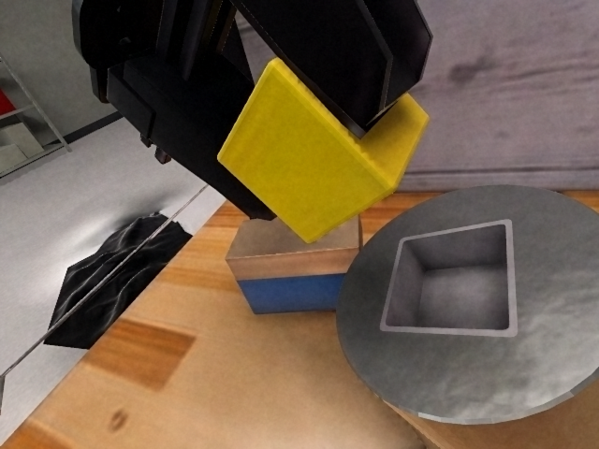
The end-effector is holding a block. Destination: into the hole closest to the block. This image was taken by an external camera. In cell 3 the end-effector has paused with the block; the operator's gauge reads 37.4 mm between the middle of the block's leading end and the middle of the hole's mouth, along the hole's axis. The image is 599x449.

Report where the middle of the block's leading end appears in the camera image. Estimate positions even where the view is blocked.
(368, 183)

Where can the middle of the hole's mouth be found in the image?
(444, 275)

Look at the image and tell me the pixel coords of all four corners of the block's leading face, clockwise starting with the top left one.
(352, 178), (432, 117), (397, 192), (307, 246)

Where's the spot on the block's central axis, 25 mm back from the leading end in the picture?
(288, 103)

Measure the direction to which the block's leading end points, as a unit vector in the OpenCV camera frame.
[0.72, 0.68, 0.15]

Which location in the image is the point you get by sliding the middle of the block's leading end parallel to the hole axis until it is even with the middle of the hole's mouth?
(437, 279)

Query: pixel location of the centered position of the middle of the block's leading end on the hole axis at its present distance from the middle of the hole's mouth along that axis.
(377, 177)

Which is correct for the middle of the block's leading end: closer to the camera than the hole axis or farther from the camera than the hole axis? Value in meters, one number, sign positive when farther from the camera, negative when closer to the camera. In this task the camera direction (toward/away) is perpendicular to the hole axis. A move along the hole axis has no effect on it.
0.000

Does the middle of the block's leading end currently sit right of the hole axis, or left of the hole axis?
left

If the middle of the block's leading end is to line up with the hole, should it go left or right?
right

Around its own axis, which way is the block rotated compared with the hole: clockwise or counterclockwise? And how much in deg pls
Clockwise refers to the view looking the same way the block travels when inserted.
clockwise, 0.4 degrees

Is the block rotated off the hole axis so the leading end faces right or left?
right

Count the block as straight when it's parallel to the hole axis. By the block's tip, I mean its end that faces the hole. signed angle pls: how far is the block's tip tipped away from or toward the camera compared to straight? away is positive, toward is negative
-15.2°

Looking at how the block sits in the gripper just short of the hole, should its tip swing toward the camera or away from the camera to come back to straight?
Its tip should swing 15.2° away from the camera.
